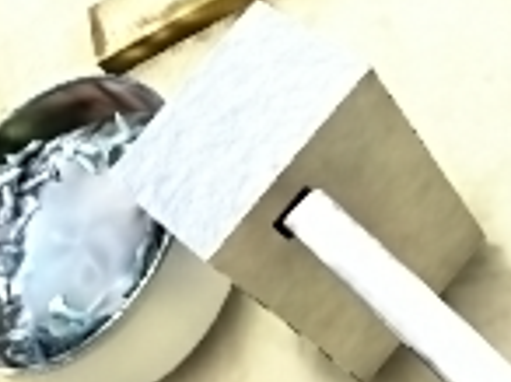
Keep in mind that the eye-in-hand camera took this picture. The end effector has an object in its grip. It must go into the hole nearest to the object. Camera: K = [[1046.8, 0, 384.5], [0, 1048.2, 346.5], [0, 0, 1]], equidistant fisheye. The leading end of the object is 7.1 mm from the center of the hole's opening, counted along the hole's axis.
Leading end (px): [306, 211]
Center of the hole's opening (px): [297, 213]
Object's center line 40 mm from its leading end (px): [455, 353]
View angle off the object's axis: 53.9 degrees
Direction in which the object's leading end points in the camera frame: [-0.63, -0.62, 0.47]
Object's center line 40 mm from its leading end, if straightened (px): [471, 333]
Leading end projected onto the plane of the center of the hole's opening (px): [280, 192]

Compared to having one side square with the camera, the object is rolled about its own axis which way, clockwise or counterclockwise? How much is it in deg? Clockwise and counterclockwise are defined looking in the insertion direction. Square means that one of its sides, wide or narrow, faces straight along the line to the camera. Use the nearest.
Can't tell exactly from this view: somewhere between 28.0 degrees clockwise and 1.0 degrees counterclockwise. A closer look or another angle would help.

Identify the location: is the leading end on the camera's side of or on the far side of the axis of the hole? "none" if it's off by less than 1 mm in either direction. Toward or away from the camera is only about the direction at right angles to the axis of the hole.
Camera's side

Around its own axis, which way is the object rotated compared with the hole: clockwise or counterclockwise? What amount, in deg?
Unclear from this view: somewhere between 18.0 degrees clockwise and 11.0 degrees counterclockwise. I'd look again from closer, or from another side.

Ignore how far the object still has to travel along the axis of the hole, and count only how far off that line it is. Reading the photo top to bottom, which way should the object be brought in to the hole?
Toward the bottom

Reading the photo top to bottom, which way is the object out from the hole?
Toward the top

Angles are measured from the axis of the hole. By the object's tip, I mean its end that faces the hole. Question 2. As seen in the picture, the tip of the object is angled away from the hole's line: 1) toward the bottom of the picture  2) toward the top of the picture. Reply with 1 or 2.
2

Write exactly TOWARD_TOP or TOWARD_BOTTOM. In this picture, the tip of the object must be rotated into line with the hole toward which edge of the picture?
TOWARD_BOTTOM
